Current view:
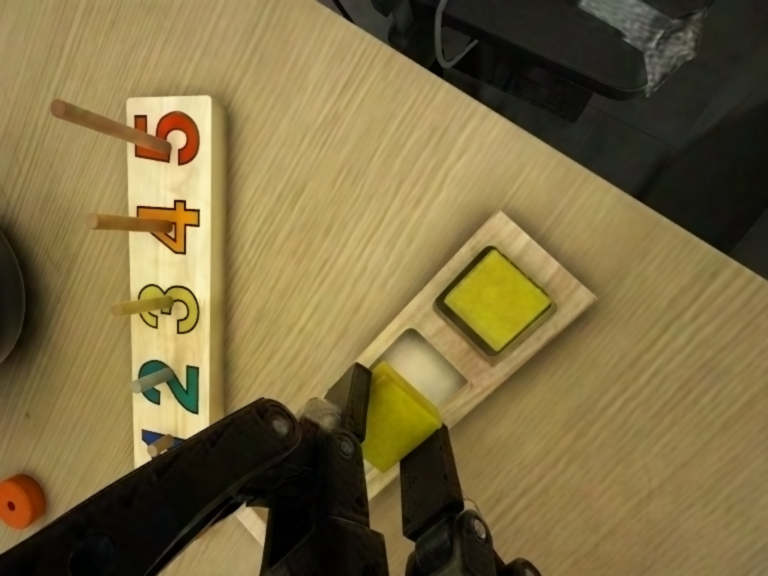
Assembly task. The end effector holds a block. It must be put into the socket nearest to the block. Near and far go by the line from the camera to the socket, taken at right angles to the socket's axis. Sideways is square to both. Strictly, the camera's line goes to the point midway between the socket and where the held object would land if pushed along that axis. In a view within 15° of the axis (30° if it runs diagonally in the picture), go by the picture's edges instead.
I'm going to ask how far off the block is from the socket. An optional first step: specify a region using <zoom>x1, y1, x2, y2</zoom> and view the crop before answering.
<zoom>280, 330, 490, 540</zoom>
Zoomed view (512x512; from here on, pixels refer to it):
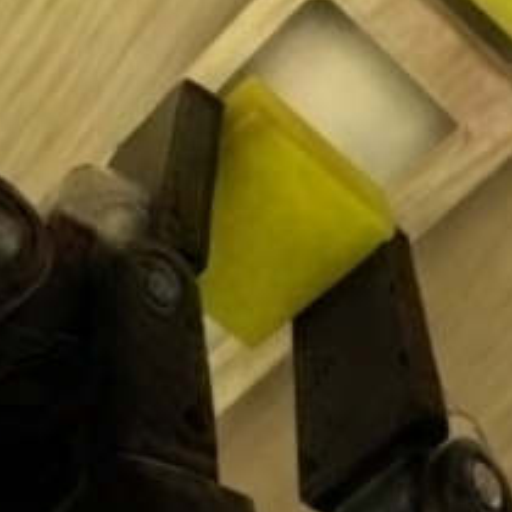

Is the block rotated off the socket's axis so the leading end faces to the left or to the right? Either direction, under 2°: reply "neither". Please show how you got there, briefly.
Leading end at (250, 192)
10 mm back along its center line: (253, 234)
If it were straight, that would be at (234, 221)
The difference has a component of 22.4 px to the right
At about 6.73 px/mm, that's 22.4 / 6.73 = 3.3 mm
Its back end leans asin(3.3 / 10) = 19° that way, so its leading end points to the left
Answer: Left

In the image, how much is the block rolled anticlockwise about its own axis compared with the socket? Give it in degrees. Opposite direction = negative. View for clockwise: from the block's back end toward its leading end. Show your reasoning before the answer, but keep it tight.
Across its leading end, its midline runs from (183, 251) to (321, 132)
Matched to the socket, that would run from (188, 254) to (316, 128)
So it's rolled about 4° clockwise
Answer: -4

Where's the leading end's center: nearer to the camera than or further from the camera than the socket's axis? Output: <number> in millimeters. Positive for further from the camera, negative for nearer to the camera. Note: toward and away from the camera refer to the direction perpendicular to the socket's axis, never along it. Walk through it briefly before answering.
Leading end at (250, 192), socket at (324, 128)
Gap along the axis ≈ 28.7 mm
Pushed straight in, it lands at (287, 128)
Its miss has a component of 17.8 px further from the camera
Scale that way ≈ 4.86 px/mm
Offset = 17.8 / 4.86 = 3.7 mm
Answer: 3.7

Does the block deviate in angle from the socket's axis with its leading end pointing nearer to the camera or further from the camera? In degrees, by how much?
4° nearer

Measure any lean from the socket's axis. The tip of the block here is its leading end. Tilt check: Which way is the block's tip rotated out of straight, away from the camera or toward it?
The tip is rotated 4° toward the camera.
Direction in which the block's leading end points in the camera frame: [-0.04, -0.31, 0.95]
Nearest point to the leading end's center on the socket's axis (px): (295, 194)
